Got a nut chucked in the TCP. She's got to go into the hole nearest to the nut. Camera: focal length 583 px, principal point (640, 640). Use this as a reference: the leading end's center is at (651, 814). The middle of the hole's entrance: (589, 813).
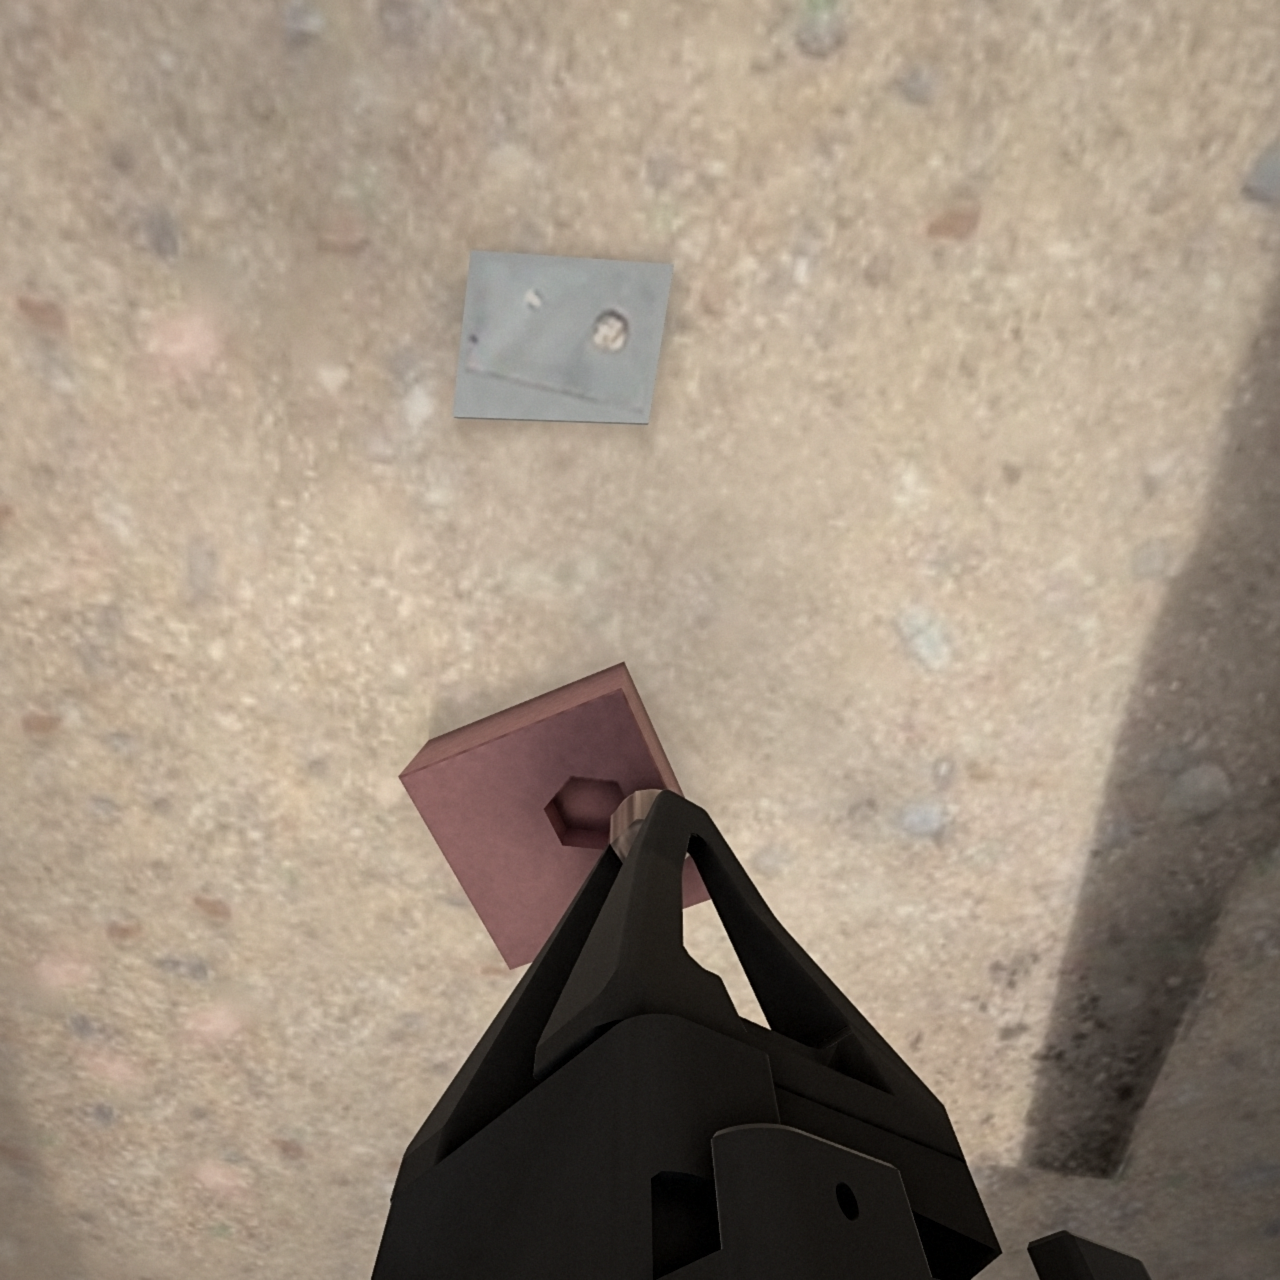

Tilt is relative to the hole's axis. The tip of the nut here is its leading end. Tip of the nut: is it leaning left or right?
Left.
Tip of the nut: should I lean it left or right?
Right.
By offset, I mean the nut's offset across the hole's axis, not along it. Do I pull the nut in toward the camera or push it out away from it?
Push it out away from the camera, 9 mm.
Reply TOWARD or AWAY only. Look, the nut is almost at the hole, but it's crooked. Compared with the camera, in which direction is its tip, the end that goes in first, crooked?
TOWARD
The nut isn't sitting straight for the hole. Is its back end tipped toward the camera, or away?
Away
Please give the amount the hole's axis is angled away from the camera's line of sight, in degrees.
32°
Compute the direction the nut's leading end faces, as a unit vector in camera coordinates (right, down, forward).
[-0.03, -0.50, 0.87]
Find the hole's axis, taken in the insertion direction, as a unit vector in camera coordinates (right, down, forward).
[0.00, -0.25, 0.97]
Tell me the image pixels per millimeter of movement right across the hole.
3.4
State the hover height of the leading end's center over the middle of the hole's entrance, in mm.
13 mm
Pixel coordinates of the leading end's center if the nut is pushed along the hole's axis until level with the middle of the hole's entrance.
(650, 790)
